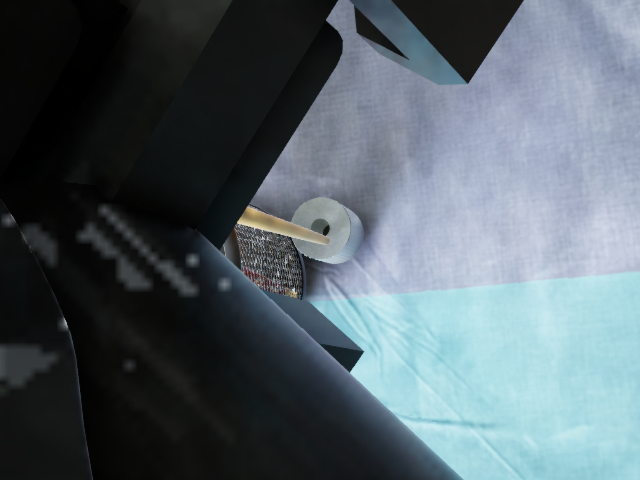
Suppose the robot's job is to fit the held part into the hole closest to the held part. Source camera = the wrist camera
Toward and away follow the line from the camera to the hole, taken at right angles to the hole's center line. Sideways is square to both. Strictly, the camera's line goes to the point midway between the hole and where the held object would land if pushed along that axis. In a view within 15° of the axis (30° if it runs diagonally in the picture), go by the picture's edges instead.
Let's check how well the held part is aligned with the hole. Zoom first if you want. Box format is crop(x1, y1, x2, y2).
crop(280, 180, 380, 280)
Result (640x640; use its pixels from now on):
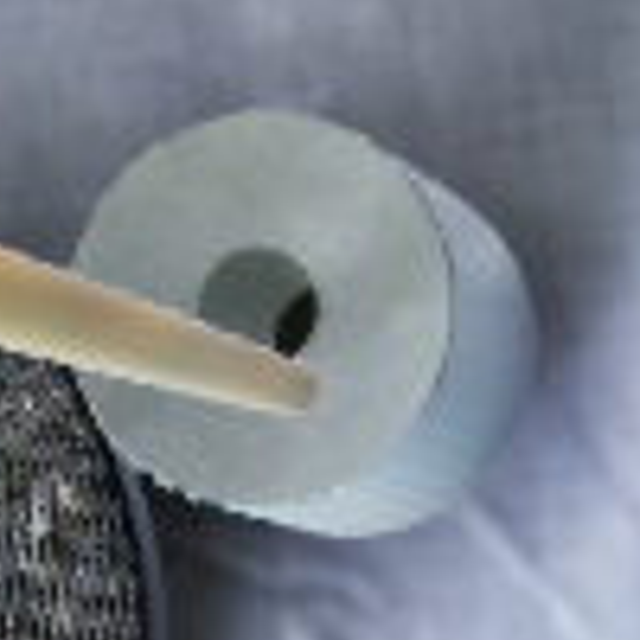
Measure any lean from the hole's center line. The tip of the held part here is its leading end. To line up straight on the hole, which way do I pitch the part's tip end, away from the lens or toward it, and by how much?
Away from the lens, 11°
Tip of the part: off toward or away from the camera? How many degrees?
Toward, 11°
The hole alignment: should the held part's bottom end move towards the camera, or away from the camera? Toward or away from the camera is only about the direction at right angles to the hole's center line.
away
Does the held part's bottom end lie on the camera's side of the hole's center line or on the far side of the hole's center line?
camera's side
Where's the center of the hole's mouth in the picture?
(257,308)
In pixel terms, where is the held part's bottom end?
(298,390)
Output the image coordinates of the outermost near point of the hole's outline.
(313,331)
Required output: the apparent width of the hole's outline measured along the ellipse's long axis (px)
125 px
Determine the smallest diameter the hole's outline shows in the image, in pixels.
120 px
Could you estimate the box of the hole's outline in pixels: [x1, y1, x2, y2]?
[197, 246, 318, 370]
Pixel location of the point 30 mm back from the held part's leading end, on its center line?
(100,328)
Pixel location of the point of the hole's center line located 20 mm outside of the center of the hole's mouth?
(182,275)
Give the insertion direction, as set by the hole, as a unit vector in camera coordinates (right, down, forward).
[0.25, 0.10, 0.96]
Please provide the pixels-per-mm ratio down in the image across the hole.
14.1
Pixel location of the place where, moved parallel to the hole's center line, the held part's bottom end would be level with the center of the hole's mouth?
(315,396)
